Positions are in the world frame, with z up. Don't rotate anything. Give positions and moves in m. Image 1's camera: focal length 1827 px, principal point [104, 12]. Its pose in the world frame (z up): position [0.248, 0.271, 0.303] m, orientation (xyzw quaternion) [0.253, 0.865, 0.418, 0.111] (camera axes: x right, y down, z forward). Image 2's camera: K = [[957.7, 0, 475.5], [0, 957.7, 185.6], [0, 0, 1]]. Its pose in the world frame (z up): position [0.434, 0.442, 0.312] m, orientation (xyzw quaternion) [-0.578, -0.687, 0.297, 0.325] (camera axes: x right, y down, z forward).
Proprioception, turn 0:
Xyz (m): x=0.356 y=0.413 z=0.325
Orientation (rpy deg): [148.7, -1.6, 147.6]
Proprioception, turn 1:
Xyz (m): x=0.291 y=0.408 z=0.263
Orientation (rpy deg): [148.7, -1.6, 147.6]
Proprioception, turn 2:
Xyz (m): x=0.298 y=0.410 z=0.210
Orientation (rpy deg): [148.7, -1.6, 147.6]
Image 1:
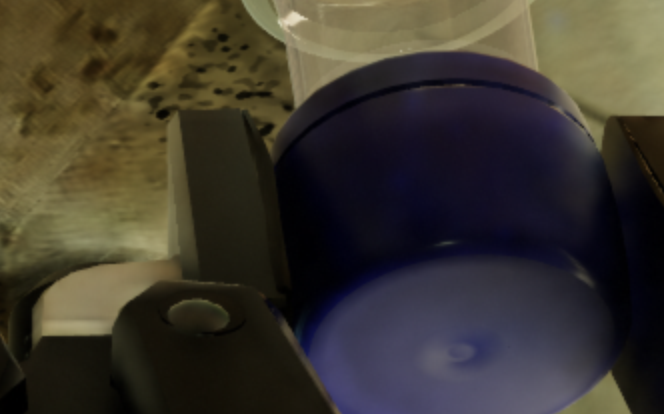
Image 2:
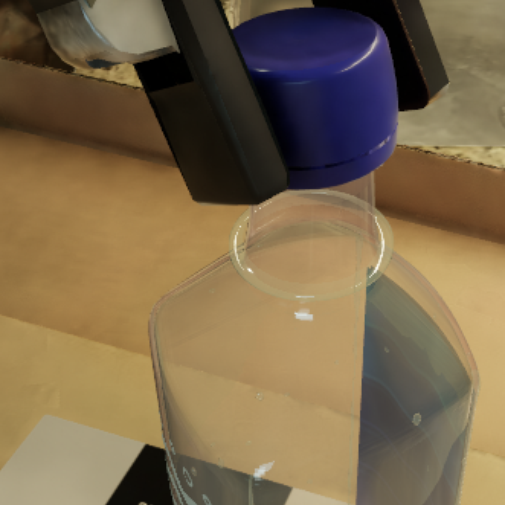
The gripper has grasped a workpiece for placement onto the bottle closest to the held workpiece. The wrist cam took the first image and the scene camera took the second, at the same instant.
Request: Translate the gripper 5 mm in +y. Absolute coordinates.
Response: x=0.298 y=0.415 z=0.210

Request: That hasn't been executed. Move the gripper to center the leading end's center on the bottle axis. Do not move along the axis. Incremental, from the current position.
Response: x=0.000 y=-0.001 z=0.000

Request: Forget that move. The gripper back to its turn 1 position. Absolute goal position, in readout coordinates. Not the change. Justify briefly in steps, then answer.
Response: Now at x=0.298 y=0.410 z=0.210
Move by x=-0.007 y=-0.002 z=0.053
x: 0.298 - 0.007 = 0.291
y: 0.410 - 0.002 = 0.408
z: 0.210 + 0.053 = 0.263
=> x=0.291 y=0.408 z=0.263
